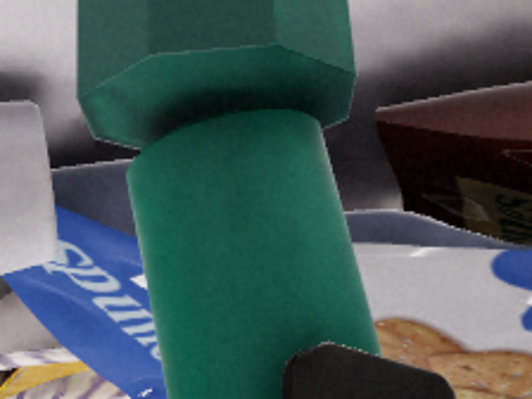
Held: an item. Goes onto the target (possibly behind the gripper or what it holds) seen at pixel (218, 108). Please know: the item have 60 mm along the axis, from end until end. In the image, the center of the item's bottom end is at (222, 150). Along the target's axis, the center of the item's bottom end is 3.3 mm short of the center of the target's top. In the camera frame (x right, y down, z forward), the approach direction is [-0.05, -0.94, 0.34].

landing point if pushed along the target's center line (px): (221, 129)
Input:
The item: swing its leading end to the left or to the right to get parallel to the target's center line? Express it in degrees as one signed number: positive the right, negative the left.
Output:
11
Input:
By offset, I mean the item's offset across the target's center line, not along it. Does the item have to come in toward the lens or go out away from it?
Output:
in
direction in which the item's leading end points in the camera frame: [-0.23, -0.91, 0.34]
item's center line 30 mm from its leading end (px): (276, 347)
